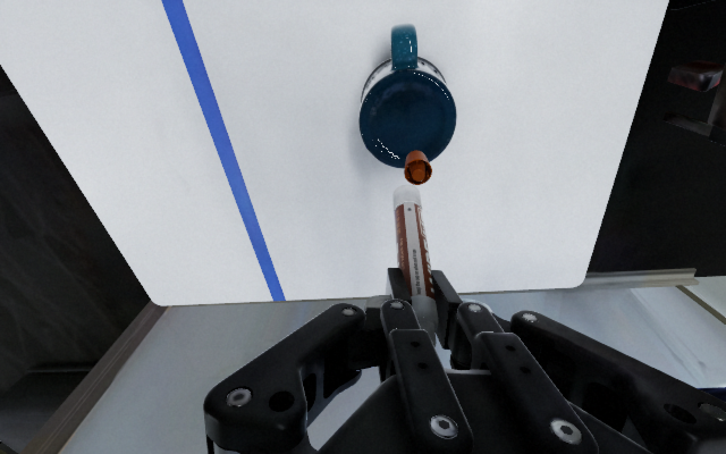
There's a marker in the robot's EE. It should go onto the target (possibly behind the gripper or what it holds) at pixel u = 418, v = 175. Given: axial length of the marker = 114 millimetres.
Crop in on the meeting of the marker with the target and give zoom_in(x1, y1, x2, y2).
zoom_in(340, 120, 460, 240)
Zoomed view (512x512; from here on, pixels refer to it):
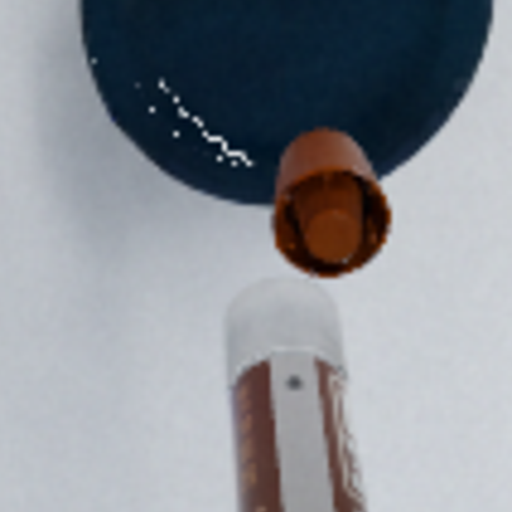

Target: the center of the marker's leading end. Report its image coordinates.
[280, 322]

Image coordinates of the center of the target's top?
[333, 238]

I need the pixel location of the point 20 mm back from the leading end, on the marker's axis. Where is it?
[290, 413]

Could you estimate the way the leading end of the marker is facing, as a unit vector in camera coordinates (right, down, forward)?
[0.02, -0.71, 0.70]

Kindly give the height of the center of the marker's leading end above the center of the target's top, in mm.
9.9 mm

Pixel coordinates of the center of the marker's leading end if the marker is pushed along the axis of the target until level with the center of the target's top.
[278, 294]

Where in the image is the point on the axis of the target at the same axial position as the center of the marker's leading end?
[338, 265]

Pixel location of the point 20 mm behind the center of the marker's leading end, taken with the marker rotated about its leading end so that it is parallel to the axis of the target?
[286, 388]

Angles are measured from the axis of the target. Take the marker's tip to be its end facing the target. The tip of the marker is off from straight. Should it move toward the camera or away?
away

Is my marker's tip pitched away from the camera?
No.

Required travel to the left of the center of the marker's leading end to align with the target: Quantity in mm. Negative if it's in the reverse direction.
-9.5

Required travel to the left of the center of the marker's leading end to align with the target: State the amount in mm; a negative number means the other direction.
-9.5

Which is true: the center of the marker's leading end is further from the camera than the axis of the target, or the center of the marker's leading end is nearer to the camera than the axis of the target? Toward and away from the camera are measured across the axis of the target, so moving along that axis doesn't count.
Further

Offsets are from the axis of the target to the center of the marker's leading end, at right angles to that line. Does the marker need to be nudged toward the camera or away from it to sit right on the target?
Toward it
